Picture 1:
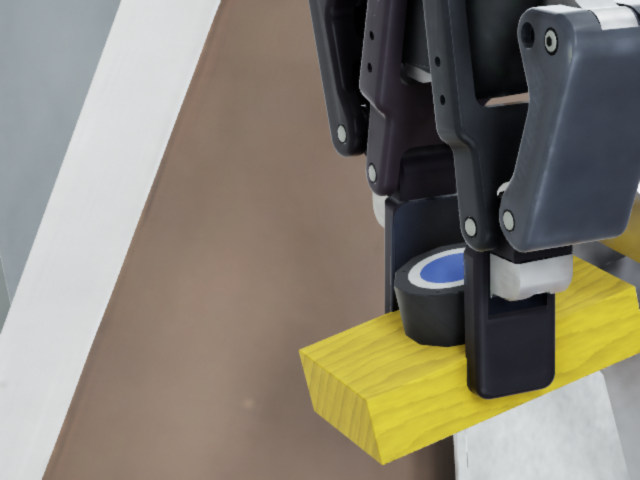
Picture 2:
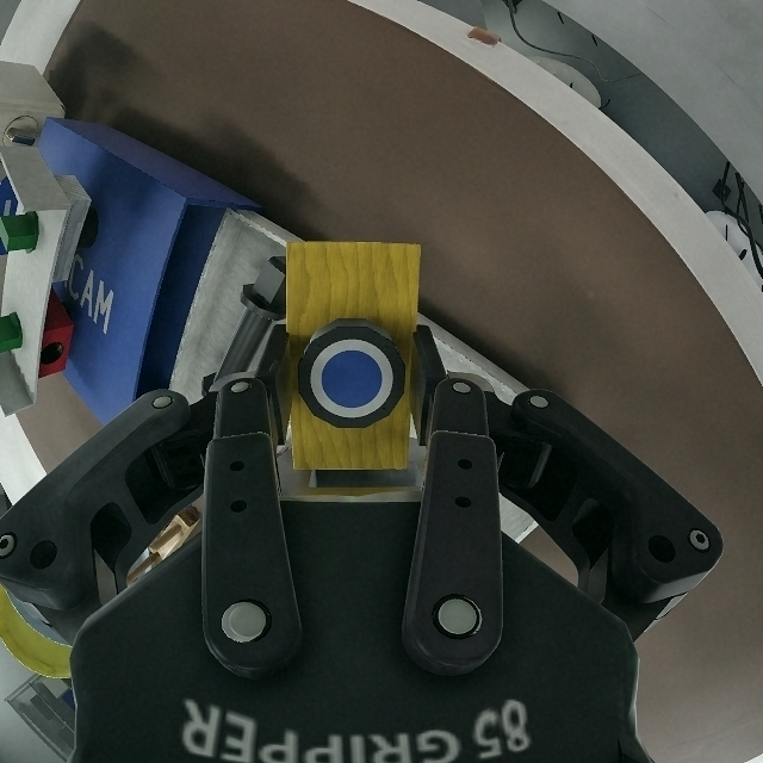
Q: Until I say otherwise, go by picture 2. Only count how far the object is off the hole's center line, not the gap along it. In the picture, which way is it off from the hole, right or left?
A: left
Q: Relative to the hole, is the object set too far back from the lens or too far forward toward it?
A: Too far back from the lens, 1.9 mm.
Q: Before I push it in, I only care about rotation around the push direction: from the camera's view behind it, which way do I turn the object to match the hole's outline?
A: Clockwise
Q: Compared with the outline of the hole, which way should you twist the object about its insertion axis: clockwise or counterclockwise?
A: Twist it clockwise.
